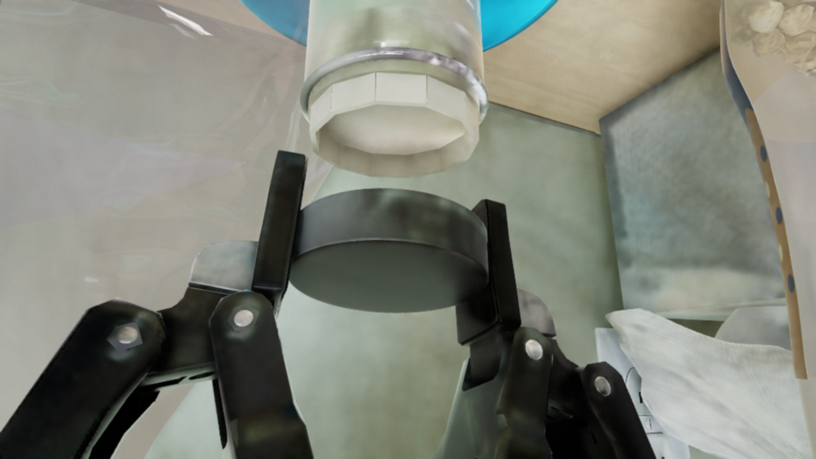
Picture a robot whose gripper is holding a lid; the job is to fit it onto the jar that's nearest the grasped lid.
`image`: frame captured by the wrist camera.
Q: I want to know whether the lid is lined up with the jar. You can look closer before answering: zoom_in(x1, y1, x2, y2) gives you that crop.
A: zoom_in(220, 10, 520, 310)
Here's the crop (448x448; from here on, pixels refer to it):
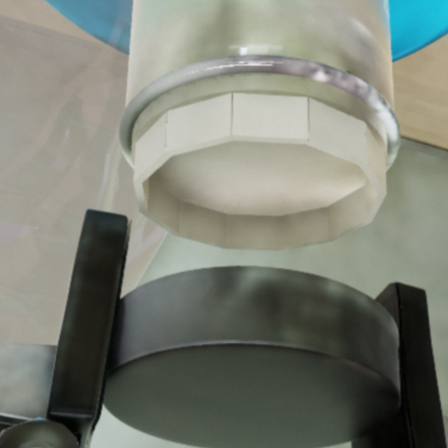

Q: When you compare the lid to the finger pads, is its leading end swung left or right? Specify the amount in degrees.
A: left, 1°

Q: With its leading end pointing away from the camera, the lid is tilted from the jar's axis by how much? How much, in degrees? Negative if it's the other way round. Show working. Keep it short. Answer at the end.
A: If it were straight, the lid would be seen about 75° from end-on
It's seen about 64° from end-on
Its back end leans 75 - 64 = 11° towards the camera, so its leading end points away from the camera
Answer: +11

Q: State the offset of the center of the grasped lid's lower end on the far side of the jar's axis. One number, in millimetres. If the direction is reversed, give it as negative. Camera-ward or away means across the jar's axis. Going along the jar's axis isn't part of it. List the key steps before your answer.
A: Leading end at (253, 341), jar at (259, 203)
Gap along the axis ≈ 23.6 mm
Pushed straight on, it lands at (254, 217)
Its miss has a component of 14.6 px away from the camera
Scale that way ≈ 2.46 px/mm
Offset = 14.6 / 2.46 = 5.9 mm
Answer: +5.9

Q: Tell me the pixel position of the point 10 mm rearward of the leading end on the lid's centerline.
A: (251, 395)

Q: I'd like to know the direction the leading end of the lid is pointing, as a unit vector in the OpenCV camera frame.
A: [0.02, -0.89, 0.46]

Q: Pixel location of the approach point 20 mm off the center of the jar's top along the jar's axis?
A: (258, 311)

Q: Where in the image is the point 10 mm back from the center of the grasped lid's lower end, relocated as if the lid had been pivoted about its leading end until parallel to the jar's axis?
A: (252, 398)

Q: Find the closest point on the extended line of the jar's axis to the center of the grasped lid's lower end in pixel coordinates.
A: (258, 332)
